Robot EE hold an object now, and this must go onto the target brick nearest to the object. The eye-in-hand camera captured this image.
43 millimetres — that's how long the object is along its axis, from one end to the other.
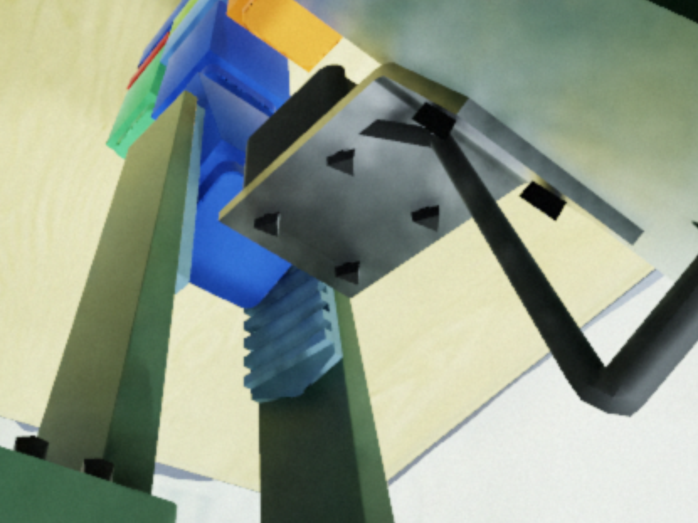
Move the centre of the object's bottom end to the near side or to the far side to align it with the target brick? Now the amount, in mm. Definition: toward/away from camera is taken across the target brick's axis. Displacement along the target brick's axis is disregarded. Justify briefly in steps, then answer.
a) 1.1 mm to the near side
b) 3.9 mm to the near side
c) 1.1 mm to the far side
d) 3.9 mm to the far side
Leading end at (210, 145), target brick at (218, 120)
Gap along the axis ≈ 17.4 mm
Pushed straight on, it lands at (215, 109)
Its miss has a component of 10.4 px to the near side
Scale that way ≈ 2.67 px/mm
Offset = 10.4 / 2.67 = 3.9 mm
Answer: d

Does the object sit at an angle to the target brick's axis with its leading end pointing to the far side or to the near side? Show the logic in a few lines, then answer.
Leading end at (210, 145)
30 mm back along its center line: (229, 207)
If it were straight, that would be at (198, 225)
The difference has a component of 17.9 px to the near side
At about 3.17 px/mm, that's 17.9 / 3.17 = 5.6 mm
Its back end leans asin(5.6 / 30) = 11° that way, so its leading end points to the far side
Answer: far side

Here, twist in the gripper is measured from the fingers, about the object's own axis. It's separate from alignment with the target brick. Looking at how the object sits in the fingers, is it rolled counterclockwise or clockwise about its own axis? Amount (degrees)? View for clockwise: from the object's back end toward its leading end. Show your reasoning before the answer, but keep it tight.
Across its leading end, its midline runs from (176, 188) to (244, 100)
Square in the fingers, that would run from (176, 188) to (245, 101)
So it's rolled about 0°
Answer: 0°

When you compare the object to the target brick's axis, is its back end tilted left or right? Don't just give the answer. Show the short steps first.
Leading end at (210, 145)
30 mm back along its center line: (229, 207)
If it were straight, that would be at (198, 225)
The difference has a component of 28.0 px right
At about 4.33 px/mm, that's 28.0 / 4.33 = 6.5 mm
Its back end leans asin(6.5 / 30) = 13° that way, so its leading end points left
Answer: right

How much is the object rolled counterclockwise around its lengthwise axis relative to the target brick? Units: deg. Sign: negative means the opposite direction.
0
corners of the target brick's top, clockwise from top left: (209, 67), (280, 116), (227, 169), (158, 125)
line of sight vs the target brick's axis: 36°
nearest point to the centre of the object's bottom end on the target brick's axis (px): (213, 156)
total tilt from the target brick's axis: 17°
